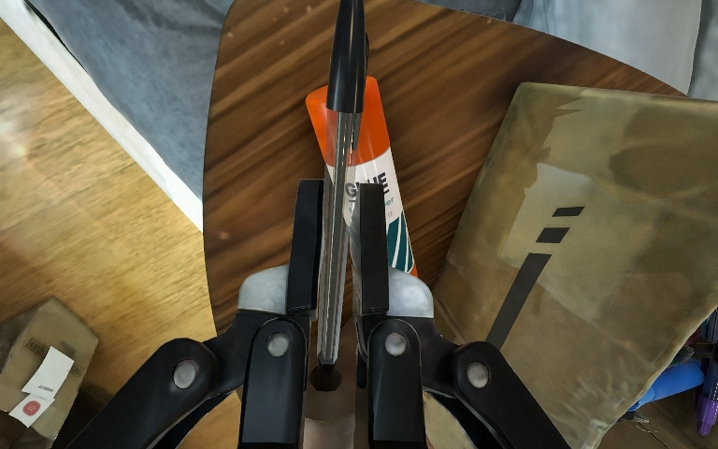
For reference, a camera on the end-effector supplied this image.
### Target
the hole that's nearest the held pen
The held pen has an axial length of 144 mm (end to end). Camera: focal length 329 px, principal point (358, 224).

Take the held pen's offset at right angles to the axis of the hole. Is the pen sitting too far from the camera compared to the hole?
Yes
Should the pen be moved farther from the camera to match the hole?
No
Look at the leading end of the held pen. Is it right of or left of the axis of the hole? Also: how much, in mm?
0 mm
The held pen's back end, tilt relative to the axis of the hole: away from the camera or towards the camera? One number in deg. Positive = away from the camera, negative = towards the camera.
-7
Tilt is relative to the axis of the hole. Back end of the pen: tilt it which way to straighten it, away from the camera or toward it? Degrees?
Away from the camera, 7°
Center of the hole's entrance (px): (325, 378)
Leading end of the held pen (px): (326, 368)
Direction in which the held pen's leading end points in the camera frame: [-0.10, 0.83, 0.55]
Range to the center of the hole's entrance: 16.3 cm
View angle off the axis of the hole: 38°
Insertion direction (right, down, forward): [-0.09, 0.89, 0.44]
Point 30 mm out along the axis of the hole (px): (328, 327)
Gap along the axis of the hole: 1 mm
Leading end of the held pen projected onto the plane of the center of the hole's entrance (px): (326, 370)
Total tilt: 7°
